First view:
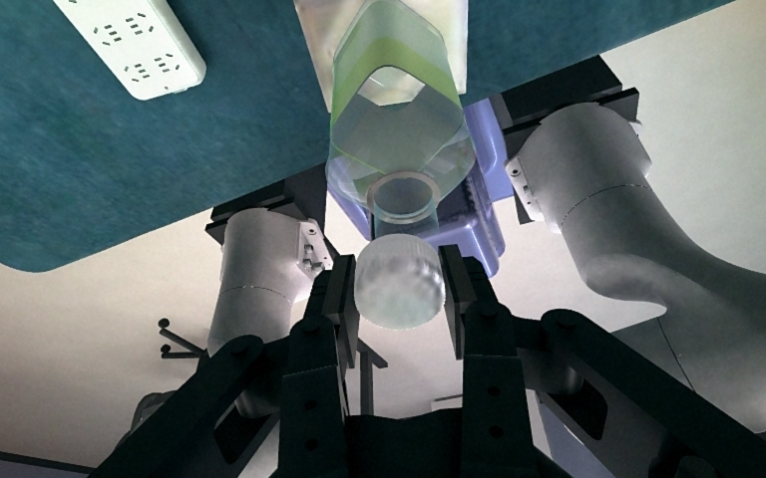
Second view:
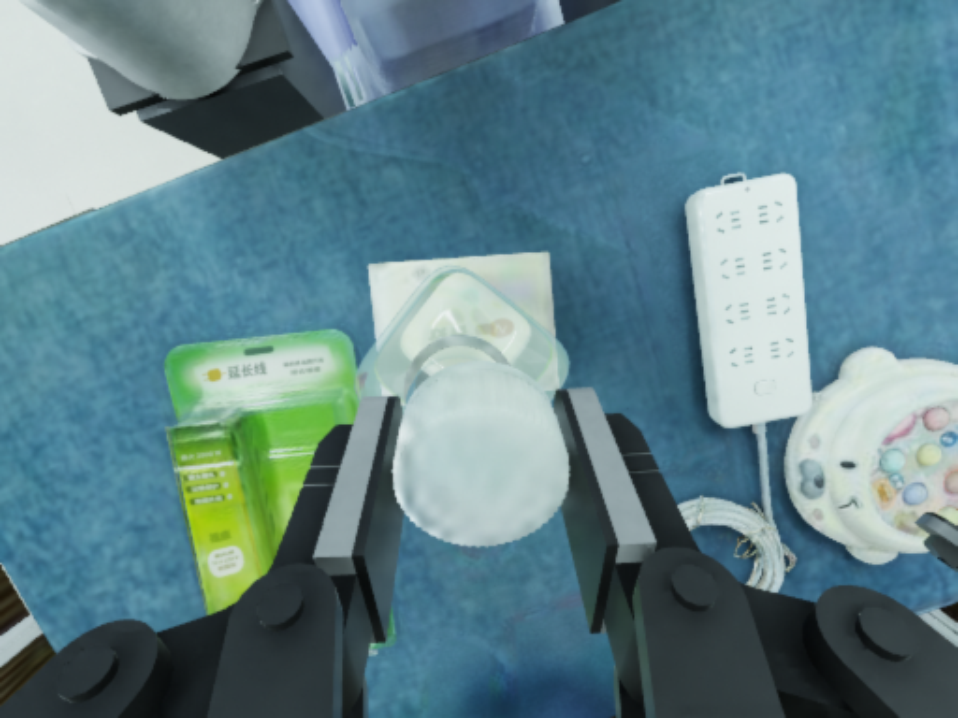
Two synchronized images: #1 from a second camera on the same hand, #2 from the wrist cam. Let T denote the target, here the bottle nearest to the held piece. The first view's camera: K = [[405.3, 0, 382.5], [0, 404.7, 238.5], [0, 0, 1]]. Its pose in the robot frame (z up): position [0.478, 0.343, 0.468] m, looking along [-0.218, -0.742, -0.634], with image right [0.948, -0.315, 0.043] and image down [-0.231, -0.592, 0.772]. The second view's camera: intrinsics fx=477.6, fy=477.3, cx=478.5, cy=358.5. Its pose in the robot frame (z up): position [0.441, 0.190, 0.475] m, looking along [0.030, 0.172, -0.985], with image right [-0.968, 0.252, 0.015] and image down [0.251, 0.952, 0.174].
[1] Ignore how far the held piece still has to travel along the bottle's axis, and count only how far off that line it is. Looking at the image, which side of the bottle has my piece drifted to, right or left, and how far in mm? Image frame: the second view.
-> Right, 4.7 mm
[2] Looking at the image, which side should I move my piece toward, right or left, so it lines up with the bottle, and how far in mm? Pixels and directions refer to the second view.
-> Left, 4.7 mm
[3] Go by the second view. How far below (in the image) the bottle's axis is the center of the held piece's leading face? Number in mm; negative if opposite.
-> -0.6
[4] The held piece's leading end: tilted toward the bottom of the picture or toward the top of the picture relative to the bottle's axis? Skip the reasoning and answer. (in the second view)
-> up
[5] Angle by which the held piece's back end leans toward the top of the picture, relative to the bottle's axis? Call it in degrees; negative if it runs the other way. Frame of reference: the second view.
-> -16
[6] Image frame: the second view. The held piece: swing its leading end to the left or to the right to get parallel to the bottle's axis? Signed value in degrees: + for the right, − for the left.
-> 1
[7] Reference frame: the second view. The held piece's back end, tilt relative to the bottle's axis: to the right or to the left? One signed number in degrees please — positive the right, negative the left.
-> 1
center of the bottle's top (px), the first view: [403, 199]
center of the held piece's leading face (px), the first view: [398, 267]
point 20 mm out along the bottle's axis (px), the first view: [407, 235]
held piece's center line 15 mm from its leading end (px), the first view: [399, 295]
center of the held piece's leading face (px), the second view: [478, 428]
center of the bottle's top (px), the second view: [460, 391]
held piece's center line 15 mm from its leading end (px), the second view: [481, 475]
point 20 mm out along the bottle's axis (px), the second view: [458, 411]
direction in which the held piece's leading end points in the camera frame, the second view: [-0.03, -0.43, 0.90]
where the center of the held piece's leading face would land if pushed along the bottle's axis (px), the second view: [477, 389]
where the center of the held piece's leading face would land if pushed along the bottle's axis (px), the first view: [392, 201]
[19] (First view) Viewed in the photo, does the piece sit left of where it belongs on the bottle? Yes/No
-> Yes
